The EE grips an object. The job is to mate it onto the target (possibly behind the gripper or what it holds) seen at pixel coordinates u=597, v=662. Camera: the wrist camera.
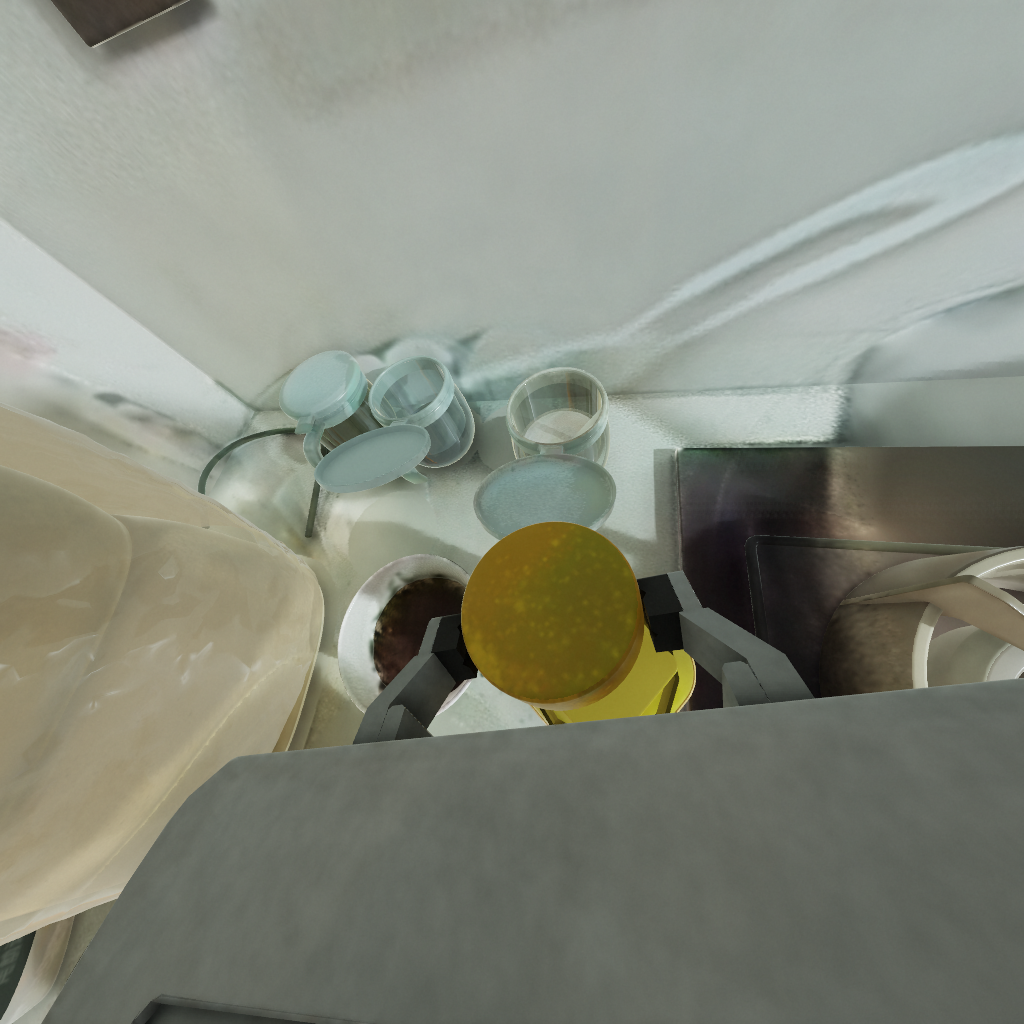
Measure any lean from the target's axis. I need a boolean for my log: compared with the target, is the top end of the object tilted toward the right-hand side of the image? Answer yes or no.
no
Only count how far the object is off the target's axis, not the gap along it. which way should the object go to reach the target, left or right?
right
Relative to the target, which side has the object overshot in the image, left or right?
Left
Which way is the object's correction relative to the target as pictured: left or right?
Right
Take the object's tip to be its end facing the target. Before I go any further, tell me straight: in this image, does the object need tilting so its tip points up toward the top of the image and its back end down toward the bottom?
Yes
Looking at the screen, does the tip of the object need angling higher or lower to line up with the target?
Higher
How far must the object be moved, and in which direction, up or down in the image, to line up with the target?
16.1 mm down
